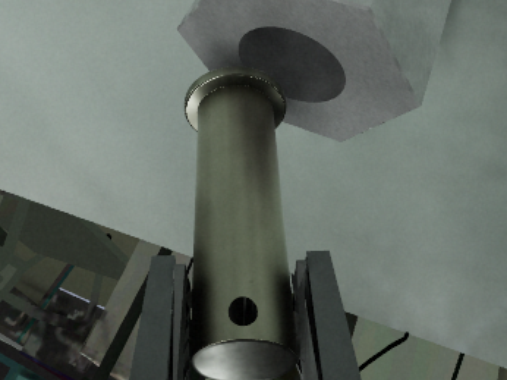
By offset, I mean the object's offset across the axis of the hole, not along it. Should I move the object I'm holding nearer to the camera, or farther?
I should move it nearer.

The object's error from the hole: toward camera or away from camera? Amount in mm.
Away from camera, 15.4 mm.

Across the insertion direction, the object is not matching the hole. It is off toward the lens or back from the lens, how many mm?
Back from the lens, 15.4 mm.

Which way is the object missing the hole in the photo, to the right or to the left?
It's missing it to the left.

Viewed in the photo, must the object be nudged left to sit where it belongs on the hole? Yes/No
No

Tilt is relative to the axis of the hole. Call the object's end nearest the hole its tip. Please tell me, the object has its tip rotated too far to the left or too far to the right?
Too far to the left.

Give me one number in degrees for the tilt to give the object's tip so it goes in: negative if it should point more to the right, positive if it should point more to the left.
-21°

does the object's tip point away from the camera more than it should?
yes
